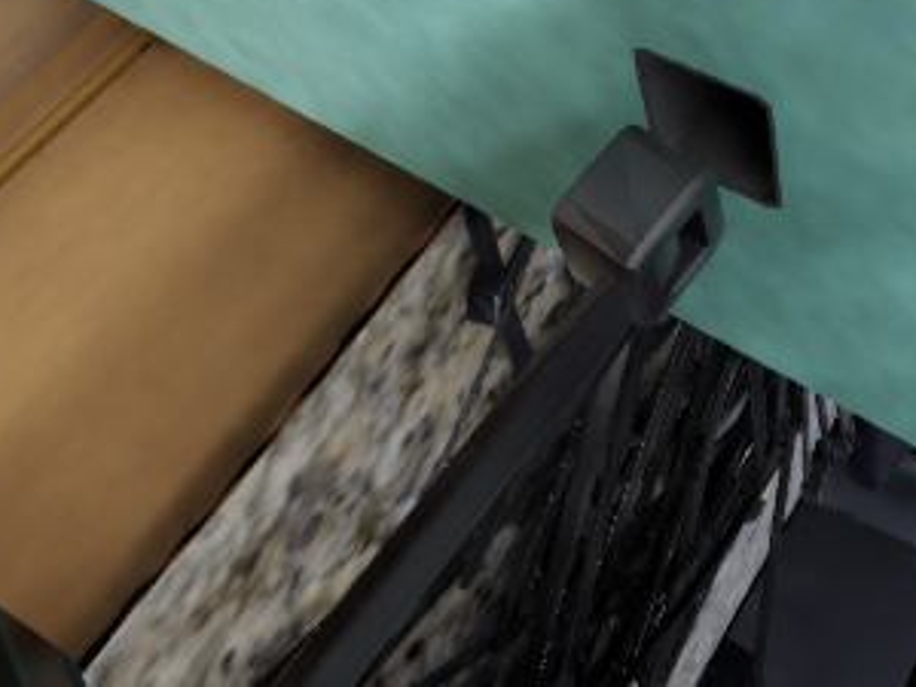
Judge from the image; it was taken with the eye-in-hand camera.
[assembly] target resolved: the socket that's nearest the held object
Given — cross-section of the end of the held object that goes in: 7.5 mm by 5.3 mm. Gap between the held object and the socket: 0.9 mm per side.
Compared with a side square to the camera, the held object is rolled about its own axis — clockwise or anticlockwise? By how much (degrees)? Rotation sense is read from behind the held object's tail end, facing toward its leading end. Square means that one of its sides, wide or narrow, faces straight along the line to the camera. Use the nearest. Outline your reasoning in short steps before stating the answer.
Across its leading end, its midline runs from [644, 148] to [729, 195]
Square to the camera, that would run from [645, 139] to [727, 203]
So it's rolled about 23° anticlockwise
=> anticlockwise, 23 deg
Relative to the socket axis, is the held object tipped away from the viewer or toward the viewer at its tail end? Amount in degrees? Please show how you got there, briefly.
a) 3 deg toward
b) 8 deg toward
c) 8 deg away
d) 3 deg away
Leading end at [685, 171]
20 mm back along its center line: [425, 510]
If it were straight, that would be at [447, 525]
The difference has a component of 2.8 px away from the viewer
At about 2.81 px/mm, that's 2.8 / 2.81 = 1.0 mm
Its tail end leans asin(1.0 / 20) = 3° that way, so its leading end points toward the viewer
=> d
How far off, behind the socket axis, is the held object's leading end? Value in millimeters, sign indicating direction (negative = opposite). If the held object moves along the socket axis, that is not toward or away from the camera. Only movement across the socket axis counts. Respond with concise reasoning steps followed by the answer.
Leading end at [685, 171], socket at [708, 130]
Gap along the axis ≈ 2.6 mm
Pushed straight in, it lands at [711, 132]
Its miss has a component of 0.1 px away from the viewer
Scale that way ≈ 8.8 px/mm
Offset = 0.1 / 8.8 = 0.0 mm
=> 0.0
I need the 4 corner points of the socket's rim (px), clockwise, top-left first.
[636, 49], [766, 103], [777, 208], [659, 153]
